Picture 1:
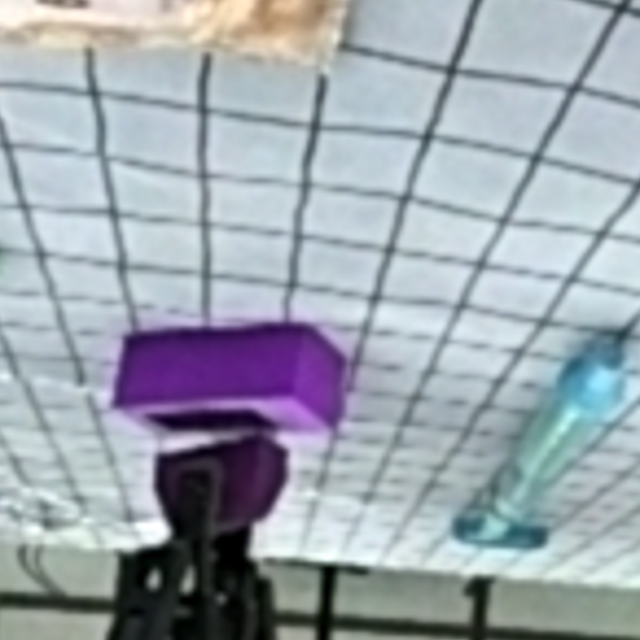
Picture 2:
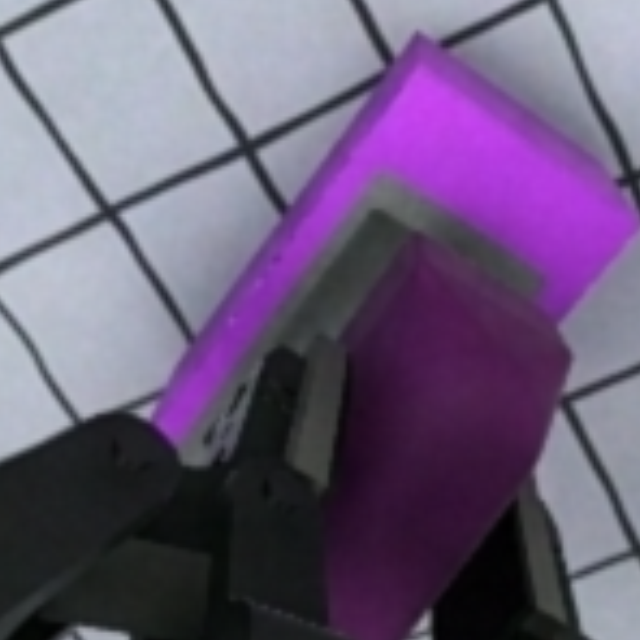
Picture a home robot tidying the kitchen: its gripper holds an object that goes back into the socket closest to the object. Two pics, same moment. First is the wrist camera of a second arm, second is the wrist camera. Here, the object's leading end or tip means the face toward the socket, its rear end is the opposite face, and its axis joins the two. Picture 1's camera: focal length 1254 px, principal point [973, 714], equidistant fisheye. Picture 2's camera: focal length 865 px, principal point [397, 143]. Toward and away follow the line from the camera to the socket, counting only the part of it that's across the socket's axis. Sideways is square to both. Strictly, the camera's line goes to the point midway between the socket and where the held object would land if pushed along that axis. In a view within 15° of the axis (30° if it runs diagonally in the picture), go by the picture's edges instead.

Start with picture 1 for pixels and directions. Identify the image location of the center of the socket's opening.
[209, 420]
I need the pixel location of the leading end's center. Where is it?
[221, 451]
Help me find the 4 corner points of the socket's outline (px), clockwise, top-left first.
[139, 413], [251, 407], [281, 427], [171, 432]
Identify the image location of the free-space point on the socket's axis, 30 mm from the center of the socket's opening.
[201, 480]
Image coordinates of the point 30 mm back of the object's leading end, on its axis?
[220, 511]
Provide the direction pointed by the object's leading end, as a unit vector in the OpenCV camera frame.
[-0.11, -0.99, 0.07]
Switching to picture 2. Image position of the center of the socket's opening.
[350, 371]
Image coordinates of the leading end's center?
[389, 405]
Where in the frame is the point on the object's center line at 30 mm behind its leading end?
[398, 501]
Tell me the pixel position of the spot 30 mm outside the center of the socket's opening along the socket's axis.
[338, 466]
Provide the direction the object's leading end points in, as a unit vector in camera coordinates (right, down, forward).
[-0.06, -0.18, 0.98]
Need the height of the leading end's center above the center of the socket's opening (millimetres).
14 mm
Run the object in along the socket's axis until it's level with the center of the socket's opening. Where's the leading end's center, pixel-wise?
[391, 364]
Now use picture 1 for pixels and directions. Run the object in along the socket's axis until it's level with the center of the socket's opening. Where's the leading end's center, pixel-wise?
[225, 423]
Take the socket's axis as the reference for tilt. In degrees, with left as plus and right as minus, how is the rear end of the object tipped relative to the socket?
-6°
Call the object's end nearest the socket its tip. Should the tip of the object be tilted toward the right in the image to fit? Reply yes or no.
yes
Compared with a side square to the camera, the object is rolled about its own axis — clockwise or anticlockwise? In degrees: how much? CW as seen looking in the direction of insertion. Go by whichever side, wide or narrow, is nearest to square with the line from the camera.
anticlockwise, 30 deg
